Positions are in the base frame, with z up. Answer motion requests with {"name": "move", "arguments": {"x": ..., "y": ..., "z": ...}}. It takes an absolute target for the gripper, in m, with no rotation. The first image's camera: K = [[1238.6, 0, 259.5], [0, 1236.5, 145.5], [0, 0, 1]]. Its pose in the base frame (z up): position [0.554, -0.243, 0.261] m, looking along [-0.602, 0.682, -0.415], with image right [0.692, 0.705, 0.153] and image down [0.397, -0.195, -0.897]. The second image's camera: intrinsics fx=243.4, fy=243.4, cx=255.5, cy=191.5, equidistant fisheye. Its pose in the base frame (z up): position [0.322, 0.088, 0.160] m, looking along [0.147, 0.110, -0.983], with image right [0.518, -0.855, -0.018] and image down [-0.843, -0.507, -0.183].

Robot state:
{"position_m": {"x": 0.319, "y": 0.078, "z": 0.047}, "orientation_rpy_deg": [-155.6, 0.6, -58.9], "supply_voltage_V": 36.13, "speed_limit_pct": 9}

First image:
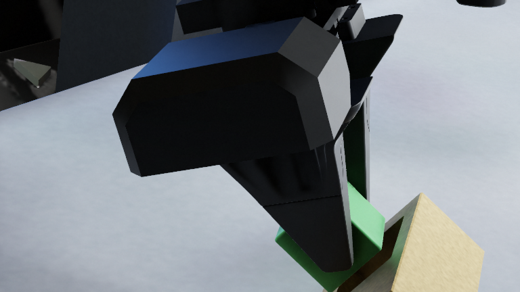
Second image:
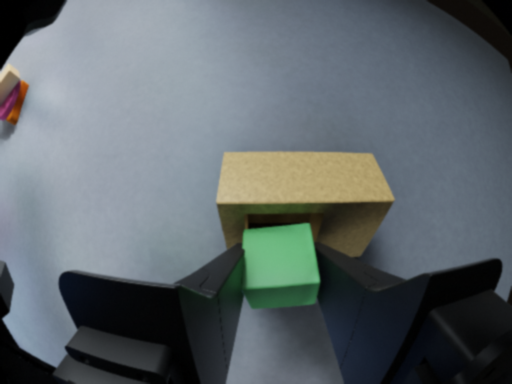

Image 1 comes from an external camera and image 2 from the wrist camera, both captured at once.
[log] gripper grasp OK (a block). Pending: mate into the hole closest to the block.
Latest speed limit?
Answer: 9%
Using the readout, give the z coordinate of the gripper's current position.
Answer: 0.047
